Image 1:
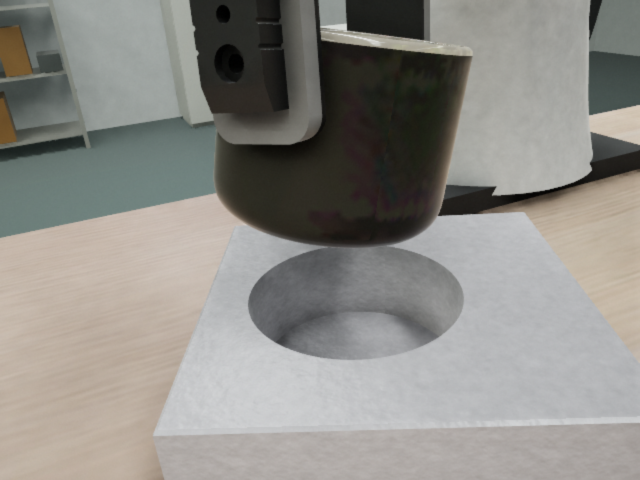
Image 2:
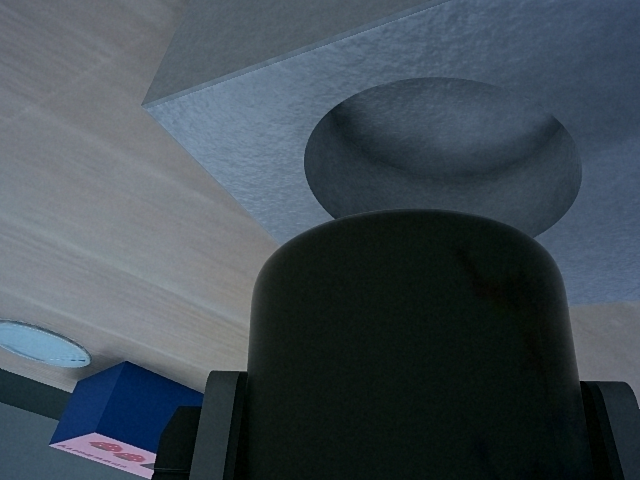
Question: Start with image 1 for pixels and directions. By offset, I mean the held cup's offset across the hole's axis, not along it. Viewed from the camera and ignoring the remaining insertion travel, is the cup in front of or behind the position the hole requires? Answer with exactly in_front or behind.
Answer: in_front

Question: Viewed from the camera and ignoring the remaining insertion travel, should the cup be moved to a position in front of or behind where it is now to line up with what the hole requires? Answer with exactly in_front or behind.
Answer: behind

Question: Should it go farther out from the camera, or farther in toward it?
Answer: Farther out from the camera, 2 mm.

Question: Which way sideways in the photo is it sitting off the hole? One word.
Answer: left

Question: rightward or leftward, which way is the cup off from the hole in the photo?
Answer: leftward

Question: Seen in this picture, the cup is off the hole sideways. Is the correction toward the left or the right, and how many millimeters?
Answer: Toward the right, 7 mm

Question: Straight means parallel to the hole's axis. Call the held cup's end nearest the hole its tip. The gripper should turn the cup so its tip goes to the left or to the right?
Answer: So the tip goes to the right.

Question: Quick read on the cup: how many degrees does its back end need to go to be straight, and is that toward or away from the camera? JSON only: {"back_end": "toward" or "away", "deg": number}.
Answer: {"back_end": "toward", "deg": 4}

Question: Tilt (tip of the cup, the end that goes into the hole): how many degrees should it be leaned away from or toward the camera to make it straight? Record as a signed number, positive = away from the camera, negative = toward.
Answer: 4°

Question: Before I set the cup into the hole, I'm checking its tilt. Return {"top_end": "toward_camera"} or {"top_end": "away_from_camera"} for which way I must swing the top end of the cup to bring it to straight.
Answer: {"top_end": "toward_camera"}
